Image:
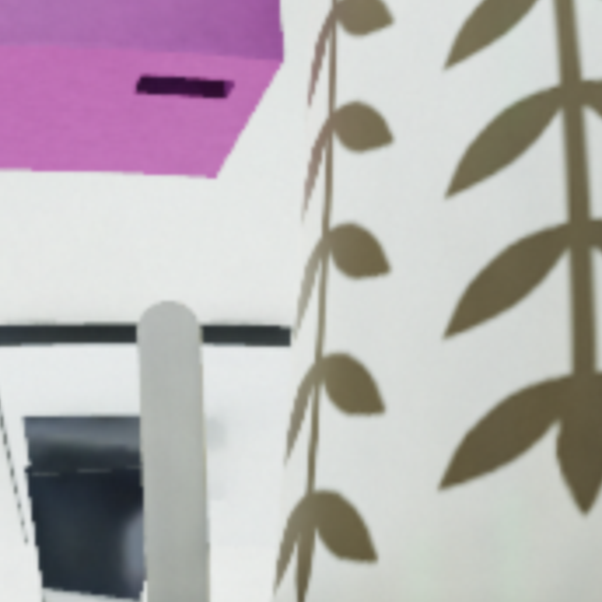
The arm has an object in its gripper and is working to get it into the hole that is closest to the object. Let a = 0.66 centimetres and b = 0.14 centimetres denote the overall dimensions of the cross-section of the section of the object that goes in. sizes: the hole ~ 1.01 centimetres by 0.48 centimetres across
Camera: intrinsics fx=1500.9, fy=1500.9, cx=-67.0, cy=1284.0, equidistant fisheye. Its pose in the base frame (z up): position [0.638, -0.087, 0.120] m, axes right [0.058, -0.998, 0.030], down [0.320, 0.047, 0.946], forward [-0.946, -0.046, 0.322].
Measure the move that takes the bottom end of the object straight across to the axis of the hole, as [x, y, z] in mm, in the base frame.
[2.6, -2.7, 0.0]
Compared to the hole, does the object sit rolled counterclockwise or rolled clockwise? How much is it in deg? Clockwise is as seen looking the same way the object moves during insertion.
Counterclockwise, 26°
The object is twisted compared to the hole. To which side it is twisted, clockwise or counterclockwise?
Counterclockwise
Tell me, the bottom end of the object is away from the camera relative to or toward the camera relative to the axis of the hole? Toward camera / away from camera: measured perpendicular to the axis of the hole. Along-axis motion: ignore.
Away
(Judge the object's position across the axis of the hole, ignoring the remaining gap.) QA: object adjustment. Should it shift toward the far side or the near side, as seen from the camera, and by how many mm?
Near side, 1.9 mm
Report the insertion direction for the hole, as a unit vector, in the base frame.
[0.00, 0.00, -1.00]
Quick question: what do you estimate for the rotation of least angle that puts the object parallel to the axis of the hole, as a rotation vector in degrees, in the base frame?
[0, 0, 0]
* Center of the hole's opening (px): (184, 86)
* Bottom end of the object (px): (167, 302)
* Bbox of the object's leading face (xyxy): [139, 298, 194, 306]
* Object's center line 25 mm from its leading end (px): (176, 525)
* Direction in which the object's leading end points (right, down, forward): [-0.03, -0.94, -0.33]
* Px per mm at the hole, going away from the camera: 3.9
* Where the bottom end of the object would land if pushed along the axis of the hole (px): (154, 95)
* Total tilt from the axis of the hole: 0°
